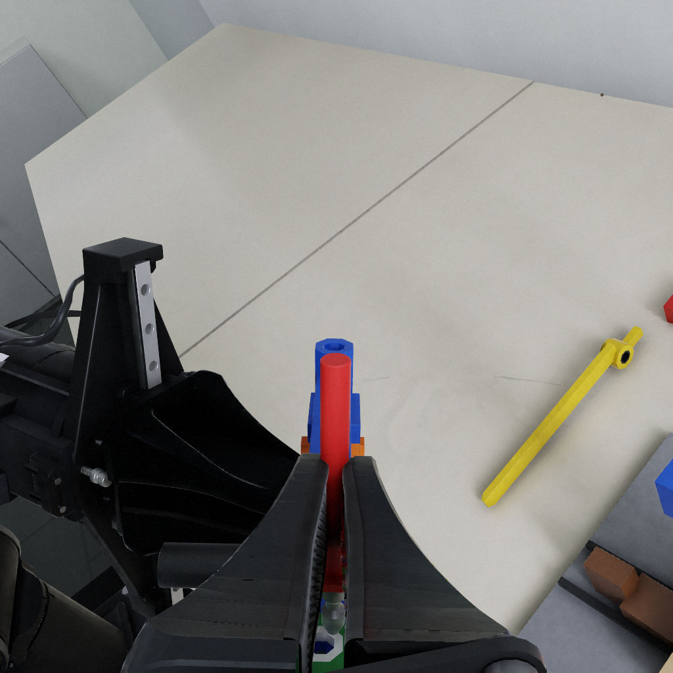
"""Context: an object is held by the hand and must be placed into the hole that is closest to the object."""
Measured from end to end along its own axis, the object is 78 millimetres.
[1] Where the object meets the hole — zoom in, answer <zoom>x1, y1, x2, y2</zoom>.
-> <zoom>250, 533, 390, 673</zoom>
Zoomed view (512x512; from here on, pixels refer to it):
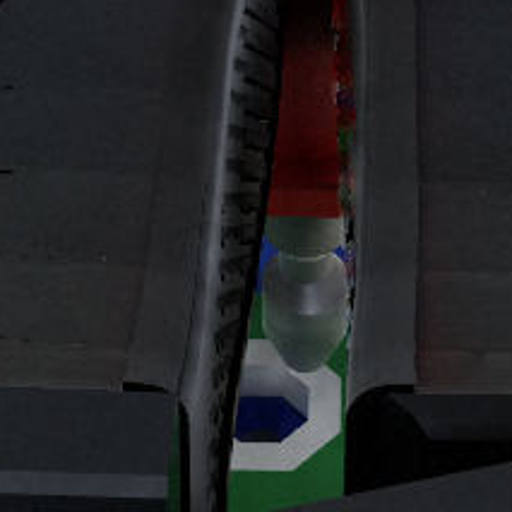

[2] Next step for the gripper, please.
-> Shift the object 3.0 mm to the left and 1.7 mm nearer to the camera. Then push it straight in.

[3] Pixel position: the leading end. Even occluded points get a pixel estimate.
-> (304, 356)

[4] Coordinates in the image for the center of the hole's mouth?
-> (261, 404)

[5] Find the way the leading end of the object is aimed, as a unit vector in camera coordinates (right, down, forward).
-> [-0.01, 0.90, 0.43]

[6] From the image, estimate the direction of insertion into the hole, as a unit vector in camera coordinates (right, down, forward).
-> [-0.02, 0.90, 0.43]

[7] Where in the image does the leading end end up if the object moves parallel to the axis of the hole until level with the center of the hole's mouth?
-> (304, 385)
